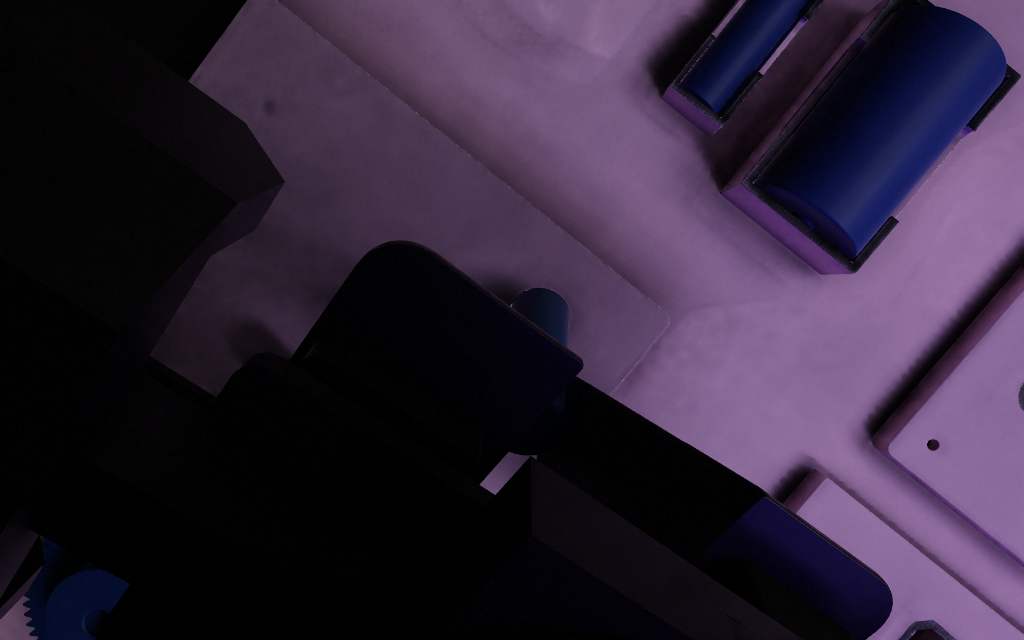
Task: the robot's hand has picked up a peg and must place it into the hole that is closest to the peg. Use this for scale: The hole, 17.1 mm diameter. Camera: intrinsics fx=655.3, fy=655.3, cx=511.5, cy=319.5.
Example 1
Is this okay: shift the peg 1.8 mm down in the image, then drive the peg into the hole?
No. Tilt the peg's back end 3 deg right and 25 deg up in the image, pivoting on its leading end. Then make that move, and guide it straight in.
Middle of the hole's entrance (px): (538, 318)
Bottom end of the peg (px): (539, 313)
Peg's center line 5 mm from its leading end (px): (538, 322)
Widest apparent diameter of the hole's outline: 61 px
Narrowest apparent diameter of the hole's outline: 60 px
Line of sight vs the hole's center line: 3 deg
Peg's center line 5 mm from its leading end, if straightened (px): (539, 314)
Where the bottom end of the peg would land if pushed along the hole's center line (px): (539, 312)
